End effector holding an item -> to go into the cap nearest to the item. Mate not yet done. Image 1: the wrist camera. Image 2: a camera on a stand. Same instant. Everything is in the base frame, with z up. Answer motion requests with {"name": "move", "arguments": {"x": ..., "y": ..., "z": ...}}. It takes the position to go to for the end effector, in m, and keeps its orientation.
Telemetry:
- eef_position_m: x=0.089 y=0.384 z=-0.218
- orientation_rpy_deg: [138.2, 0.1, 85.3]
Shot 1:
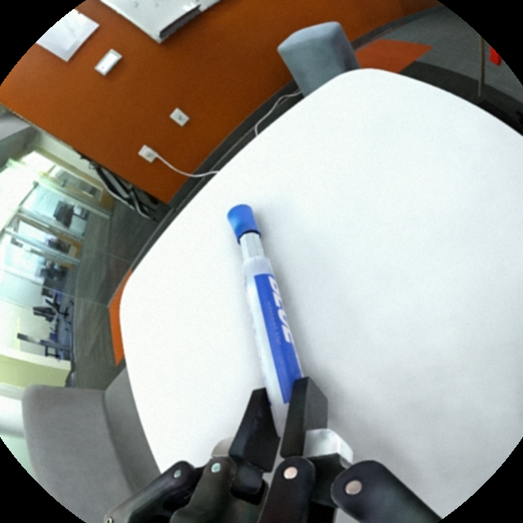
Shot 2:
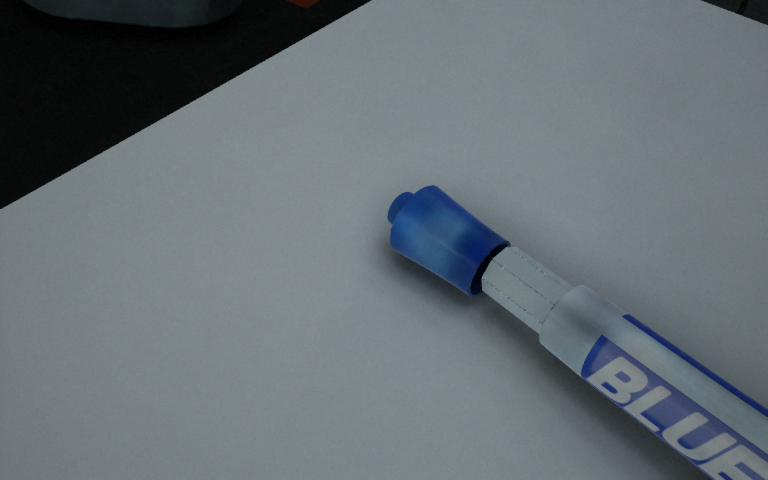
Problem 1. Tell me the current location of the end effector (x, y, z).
x=0.089 y=0.384 z=-0.218
